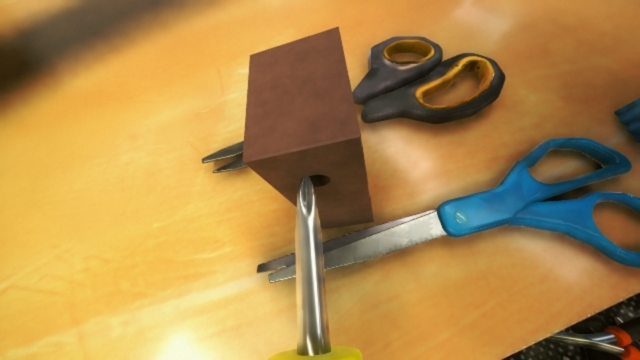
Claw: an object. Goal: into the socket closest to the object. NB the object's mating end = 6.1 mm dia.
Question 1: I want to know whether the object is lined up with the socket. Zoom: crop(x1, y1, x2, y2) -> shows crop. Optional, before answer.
crop(220, 120, 410, 310)
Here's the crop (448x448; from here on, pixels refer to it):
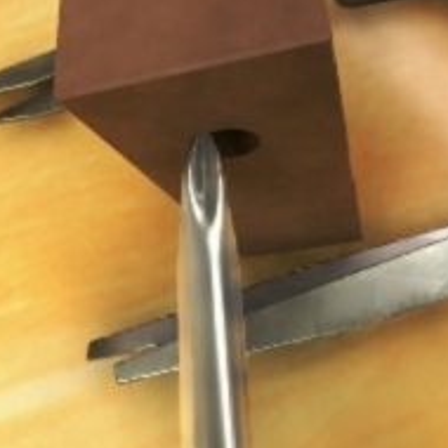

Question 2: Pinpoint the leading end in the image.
[202, 139]

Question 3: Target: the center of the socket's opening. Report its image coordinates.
[227, 144]

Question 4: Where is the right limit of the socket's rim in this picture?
[261, 141]

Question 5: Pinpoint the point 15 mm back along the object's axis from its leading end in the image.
[208, 271]

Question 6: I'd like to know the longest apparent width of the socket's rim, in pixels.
66

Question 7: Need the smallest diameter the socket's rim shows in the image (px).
28

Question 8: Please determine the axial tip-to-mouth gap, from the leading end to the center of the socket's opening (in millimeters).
0.9

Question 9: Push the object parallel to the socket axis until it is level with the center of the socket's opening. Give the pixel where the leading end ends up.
[201, 131]

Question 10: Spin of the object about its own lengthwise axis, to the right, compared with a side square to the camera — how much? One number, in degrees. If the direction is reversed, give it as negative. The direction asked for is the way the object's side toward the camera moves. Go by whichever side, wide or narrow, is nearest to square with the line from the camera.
-1.5

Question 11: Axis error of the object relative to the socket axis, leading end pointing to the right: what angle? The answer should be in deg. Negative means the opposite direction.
1.1

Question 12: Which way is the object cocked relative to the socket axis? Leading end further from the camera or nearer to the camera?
further

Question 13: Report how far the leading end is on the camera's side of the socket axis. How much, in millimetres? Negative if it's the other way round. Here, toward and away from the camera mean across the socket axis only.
3.9
